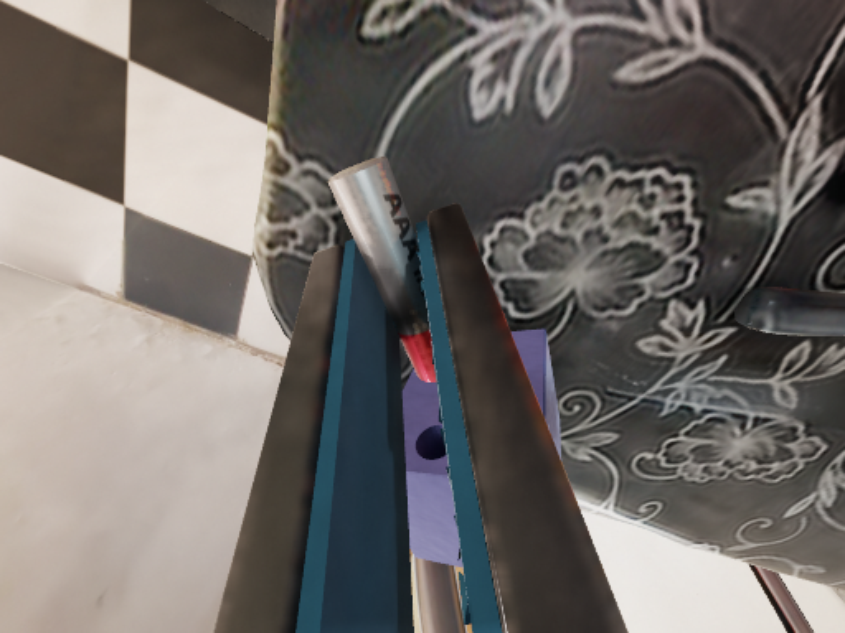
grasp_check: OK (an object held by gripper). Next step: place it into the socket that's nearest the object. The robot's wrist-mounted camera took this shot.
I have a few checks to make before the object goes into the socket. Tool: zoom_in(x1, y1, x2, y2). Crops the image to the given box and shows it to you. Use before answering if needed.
zoom_in(300, 230, 610, 540)
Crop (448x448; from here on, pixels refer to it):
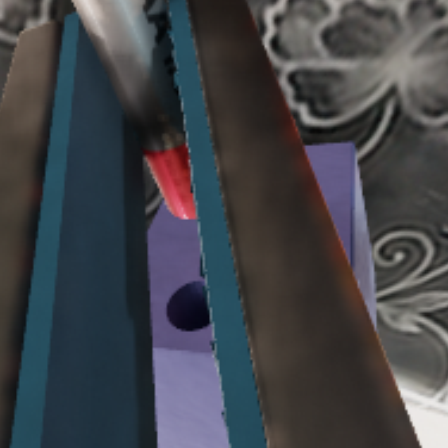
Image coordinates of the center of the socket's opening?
(195, 304)
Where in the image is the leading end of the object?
(202, 201)
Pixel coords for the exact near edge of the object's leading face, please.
(211, 222)
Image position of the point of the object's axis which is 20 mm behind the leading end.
(157, 92)
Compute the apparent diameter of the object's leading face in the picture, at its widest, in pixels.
67
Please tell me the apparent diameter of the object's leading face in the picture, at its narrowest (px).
42
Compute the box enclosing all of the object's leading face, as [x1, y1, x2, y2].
[170, 180, 234, 226]
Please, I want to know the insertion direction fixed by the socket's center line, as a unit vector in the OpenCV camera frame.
[0.29, 0.85, 0.44]
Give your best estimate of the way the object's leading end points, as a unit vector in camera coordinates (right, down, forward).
[0.33, 0.81, 0.48]
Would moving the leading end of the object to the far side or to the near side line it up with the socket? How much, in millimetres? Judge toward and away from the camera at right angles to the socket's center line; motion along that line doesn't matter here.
2.3 mm to the far side
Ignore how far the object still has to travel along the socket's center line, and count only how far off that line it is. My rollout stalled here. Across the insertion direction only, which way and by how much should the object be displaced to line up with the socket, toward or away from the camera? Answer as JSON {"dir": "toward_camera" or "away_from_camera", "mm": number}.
{"dir": "away_from_camera", "mm": 2.3}
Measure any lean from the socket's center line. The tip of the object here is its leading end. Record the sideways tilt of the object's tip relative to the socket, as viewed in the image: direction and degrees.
Right, 3°
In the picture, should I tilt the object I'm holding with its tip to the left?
Yes
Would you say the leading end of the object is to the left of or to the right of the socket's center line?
right
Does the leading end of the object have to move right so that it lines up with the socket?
no
